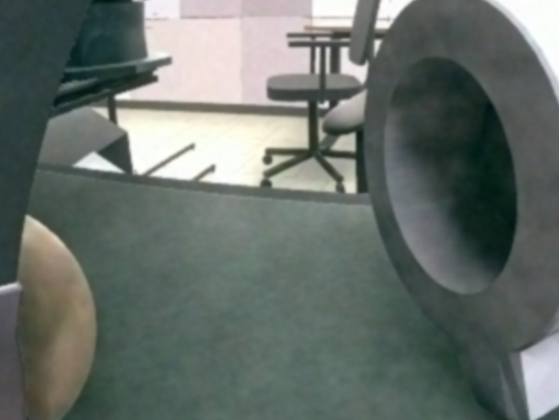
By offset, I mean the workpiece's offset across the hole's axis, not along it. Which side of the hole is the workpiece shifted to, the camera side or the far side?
The far side, 8.4 mm.
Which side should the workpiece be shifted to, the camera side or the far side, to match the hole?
The camera side, 8.4 mm.
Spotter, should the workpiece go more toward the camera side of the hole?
Yes
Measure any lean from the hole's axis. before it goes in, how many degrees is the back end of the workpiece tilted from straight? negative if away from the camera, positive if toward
+2°
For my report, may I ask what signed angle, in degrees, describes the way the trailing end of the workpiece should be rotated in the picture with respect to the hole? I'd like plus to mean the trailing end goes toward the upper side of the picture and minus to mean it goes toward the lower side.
+9°
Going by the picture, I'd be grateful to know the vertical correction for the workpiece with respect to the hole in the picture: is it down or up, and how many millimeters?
Up, 7.9 mm
